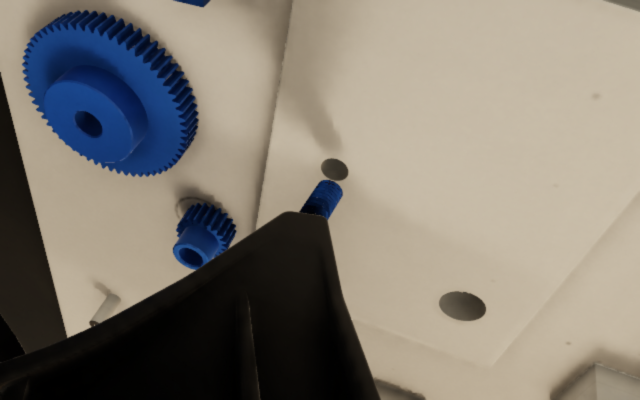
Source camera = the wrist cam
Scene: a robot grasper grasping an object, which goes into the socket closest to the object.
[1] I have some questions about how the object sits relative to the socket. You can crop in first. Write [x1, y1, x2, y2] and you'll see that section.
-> [280, 120, 400, 240]
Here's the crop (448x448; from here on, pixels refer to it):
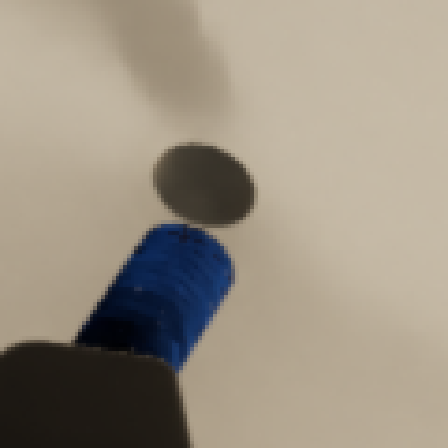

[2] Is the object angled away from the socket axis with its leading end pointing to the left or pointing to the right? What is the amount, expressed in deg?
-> 6.7° right

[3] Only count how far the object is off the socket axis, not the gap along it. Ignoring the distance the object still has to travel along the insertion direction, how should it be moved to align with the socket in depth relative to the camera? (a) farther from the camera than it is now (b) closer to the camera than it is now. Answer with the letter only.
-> a

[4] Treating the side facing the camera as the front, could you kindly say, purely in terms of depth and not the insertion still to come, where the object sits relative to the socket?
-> In front of it

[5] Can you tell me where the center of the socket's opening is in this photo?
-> [203, 186]

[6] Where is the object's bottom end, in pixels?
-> [187, 262]

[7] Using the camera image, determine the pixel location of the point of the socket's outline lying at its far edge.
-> [188, 221]

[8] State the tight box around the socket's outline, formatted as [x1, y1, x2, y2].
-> [154, 144, 253, 227]

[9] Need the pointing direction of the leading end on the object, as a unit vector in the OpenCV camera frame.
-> [0.39, -0.60, 0.70]

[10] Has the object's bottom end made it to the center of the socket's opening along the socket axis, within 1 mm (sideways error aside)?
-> no

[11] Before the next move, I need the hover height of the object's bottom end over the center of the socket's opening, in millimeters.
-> 11.8

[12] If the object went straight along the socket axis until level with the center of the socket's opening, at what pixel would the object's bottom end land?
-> [224, 172]

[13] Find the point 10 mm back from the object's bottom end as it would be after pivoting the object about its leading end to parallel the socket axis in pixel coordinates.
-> [152, 344]

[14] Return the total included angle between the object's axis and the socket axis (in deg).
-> 6.7
